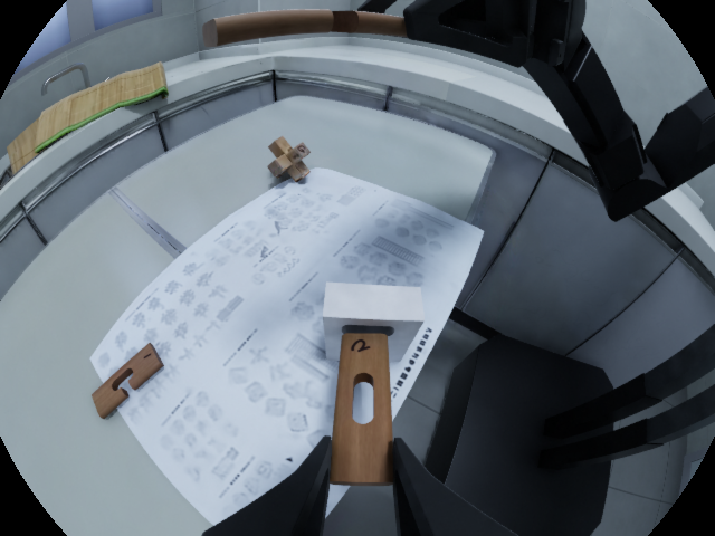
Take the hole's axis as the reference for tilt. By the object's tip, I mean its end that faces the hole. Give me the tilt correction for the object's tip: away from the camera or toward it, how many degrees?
Toward the camera, 16°
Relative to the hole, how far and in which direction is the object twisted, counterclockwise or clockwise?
It's twisted 5° counterclockwise.
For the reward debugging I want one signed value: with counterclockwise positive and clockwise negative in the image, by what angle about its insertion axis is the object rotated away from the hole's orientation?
5°
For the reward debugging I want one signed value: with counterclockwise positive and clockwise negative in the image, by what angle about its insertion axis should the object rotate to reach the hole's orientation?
-5°
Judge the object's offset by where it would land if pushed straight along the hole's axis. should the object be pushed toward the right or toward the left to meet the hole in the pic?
toward the right
